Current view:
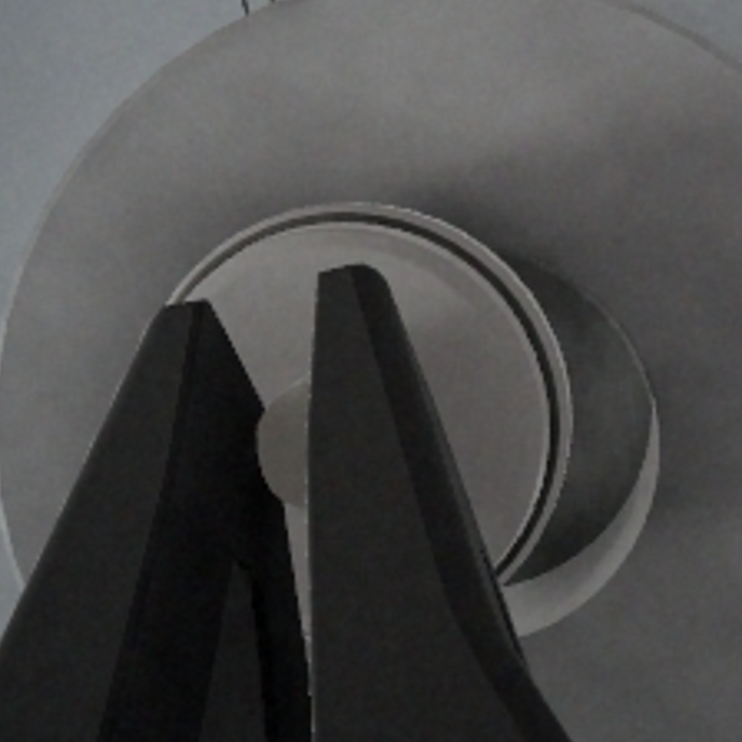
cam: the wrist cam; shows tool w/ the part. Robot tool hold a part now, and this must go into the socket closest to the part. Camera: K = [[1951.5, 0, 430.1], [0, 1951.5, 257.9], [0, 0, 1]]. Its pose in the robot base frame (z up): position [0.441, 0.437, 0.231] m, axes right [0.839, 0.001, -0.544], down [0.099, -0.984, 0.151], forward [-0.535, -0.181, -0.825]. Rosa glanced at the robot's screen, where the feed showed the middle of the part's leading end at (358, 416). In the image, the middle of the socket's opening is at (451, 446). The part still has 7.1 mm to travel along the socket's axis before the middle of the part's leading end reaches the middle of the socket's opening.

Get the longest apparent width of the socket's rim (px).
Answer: 415 px
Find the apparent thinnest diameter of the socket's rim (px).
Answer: 402 px
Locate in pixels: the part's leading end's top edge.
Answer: (360, 203)
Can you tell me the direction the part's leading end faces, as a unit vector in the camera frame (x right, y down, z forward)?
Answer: [0.10, -0.03, 0.99]
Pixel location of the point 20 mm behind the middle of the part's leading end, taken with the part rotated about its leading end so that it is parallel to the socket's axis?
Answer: (320, 486)
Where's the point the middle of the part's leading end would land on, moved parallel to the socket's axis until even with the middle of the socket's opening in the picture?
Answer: (369, 396)
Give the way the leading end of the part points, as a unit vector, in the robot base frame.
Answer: [-0.45, -0.15, -0.88]
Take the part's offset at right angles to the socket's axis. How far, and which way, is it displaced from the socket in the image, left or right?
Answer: 6.0 mm left
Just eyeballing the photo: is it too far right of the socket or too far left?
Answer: It's too far left.
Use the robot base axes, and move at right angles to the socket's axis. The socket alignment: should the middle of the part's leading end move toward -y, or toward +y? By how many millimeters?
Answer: -y, 3.6 mm
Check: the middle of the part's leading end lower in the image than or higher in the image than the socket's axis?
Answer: Higher
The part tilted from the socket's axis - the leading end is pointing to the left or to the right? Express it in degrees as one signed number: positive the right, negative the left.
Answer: +2
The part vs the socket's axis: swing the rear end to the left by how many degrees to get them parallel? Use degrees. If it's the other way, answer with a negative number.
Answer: -2
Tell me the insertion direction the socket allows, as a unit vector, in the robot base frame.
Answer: [-0.48, -0.05, -0.88]
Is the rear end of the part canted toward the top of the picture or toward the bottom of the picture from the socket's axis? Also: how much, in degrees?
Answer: Up, 6°
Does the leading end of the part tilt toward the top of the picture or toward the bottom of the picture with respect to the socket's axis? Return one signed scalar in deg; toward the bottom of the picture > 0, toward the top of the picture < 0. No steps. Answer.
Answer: +6
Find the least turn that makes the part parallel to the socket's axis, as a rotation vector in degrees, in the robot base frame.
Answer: [5, 2, -3]
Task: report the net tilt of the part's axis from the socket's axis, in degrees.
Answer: 6°
